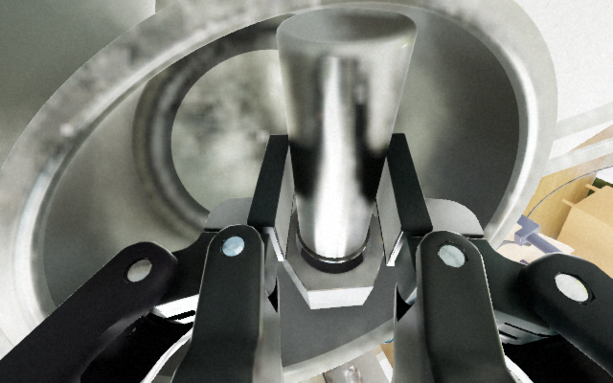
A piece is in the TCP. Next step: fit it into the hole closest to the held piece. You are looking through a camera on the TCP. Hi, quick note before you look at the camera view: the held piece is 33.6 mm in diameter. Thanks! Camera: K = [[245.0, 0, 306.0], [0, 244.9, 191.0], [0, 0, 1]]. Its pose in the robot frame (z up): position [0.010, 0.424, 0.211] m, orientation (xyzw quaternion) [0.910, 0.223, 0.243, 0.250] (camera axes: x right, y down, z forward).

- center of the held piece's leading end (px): (332, 229)
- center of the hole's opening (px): (332, 236)
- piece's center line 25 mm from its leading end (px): (334, 194)
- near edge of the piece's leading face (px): (330, 263)
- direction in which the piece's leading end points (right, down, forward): [0.05, 0.67, 0.74]
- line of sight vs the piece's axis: 33 degrees
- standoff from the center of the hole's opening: 4 mm
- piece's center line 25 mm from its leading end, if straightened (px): (334, 199)
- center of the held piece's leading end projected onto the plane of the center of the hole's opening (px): (332, 233)
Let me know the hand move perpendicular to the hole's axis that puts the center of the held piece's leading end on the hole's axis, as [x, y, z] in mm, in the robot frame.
[0.0, -0.6, 1.4]
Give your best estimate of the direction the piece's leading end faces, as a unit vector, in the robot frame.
[0.64, -0.75, -0.17]
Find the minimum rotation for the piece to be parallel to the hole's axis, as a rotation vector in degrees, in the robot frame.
[5, 3, 3]
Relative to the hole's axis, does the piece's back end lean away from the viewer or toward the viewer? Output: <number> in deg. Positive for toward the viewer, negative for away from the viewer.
-6
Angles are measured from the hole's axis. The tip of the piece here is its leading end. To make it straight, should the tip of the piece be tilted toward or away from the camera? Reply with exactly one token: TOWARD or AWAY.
AWAY
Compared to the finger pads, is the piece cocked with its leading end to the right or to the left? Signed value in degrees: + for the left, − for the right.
+1
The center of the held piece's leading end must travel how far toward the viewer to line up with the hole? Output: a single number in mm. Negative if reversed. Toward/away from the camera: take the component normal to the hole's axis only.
+2
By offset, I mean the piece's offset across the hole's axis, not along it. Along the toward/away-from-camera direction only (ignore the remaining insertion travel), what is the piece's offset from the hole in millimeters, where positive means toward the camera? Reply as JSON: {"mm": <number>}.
{"mm": -2}
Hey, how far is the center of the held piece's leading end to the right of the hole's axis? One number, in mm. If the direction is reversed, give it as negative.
0
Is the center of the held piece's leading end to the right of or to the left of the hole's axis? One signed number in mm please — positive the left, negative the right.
0
